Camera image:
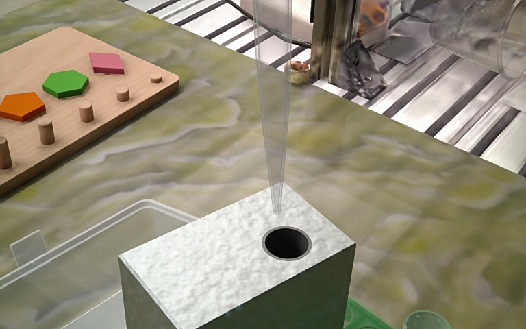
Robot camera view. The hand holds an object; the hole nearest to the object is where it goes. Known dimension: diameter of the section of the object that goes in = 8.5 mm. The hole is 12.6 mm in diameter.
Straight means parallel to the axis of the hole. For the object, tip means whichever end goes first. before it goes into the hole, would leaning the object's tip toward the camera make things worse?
yes
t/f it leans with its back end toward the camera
false
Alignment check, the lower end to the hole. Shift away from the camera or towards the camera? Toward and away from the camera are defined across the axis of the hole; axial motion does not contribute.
towards
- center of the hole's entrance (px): x=286, y=243
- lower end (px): x=276, y=212
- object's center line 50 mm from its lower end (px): x=273, y=44
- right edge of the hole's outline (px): x=308, y=244
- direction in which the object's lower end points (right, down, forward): [0.03, 0.87, 0.49]
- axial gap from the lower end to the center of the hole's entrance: 10 mm
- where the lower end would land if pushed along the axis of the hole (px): x=275, y=237
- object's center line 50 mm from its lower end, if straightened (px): x=287, y=56
